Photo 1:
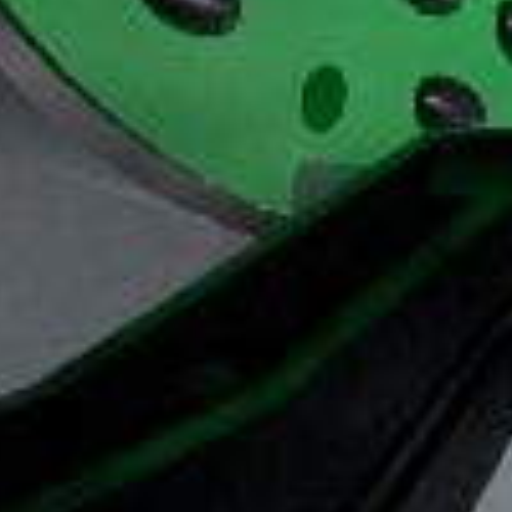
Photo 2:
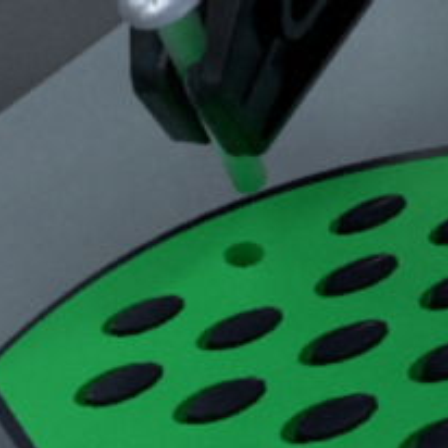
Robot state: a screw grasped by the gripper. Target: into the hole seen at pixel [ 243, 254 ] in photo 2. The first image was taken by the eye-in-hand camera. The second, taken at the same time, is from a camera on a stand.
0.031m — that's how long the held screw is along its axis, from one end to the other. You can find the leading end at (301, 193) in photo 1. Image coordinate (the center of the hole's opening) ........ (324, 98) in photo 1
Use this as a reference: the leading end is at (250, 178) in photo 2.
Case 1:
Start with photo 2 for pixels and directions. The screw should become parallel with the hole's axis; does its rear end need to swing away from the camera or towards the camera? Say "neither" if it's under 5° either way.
Away

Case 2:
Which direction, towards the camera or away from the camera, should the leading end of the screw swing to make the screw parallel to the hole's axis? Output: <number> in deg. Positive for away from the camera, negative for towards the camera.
-21

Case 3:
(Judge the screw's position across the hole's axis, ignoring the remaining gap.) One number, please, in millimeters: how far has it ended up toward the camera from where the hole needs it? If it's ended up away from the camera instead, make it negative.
-8 mm

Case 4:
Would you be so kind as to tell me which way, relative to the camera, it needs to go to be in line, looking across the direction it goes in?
Toward the camera

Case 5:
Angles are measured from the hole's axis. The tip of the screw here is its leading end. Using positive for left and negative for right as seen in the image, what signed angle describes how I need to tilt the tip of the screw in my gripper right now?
13°

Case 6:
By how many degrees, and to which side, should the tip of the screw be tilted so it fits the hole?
13° to the left

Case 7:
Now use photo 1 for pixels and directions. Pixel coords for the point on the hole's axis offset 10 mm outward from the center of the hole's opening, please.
(457, 128)

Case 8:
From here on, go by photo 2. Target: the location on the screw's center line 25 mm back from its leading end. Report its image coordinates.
(178, 24)

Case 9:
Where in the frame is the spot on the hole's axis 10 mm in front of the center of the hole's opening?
(239, 174)

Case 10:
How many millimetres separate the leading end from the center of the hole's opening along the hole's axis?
4 mm

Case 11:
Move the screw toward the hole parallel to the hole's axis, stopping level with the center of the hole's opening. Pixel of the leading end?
(251, 211)

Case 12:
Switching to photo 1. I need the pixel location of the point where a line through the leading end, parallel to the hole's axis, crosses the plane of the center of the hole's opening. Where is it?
(247, 177)

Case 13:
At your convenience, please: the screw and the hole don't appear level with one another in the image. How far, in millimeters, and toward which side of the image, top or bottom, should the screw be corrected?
Toward the top, 6 mm

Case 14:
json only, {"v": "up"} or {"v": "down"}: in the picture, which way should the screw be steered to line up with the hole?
{"v": "up"}

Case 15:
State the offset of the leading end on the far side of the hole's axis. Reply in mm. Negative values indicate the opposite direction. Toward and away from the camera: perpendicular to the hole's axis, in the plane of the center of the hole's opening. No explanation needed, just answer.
-5

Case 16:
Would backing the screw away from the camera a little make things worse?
No
